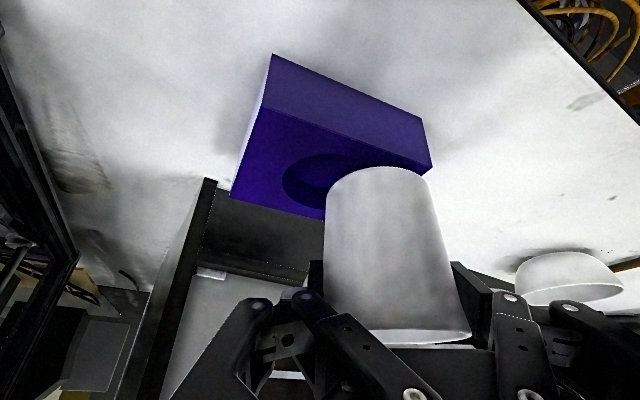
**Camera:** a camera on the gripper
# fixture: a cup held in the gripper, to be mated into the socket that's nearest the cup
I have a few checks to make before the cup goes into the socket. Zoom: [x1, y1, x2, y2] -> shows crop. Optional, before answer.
[230, 100, 530, 400]
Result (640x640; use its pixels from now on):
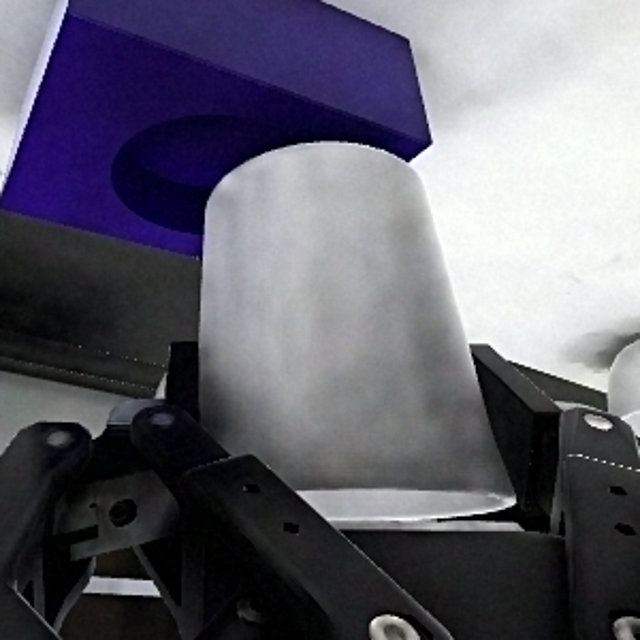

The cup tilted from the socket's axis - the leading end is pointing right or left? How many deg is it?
left, 1°

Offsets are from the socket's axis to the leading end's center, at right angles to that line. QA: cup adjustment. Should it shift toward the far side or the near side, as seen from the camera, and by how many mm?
Far side, 7.4 mm

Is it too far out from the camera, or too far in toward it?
Too far in toward the camera, 7.4 mm.
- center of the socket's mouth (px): (212,183)
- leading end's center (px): (312,200)
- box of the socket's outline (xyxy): [110, 115, 316, 235]
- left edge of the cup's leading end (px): (211,205)
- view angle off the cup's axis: 58°
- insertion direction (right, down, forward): [0.03, -0.84, 0.54]
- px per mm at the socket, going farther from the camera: 1.8
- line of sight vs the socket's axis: 55°
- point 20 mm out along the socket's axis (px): (212,237)
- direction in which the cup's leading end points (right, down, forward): [0.01, -0.86, 0.52]
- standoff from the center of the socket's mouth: 12.8 mm
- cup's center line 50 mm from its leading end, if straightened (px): (326,366)
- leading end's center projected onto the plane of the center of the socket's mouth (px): (309,165)
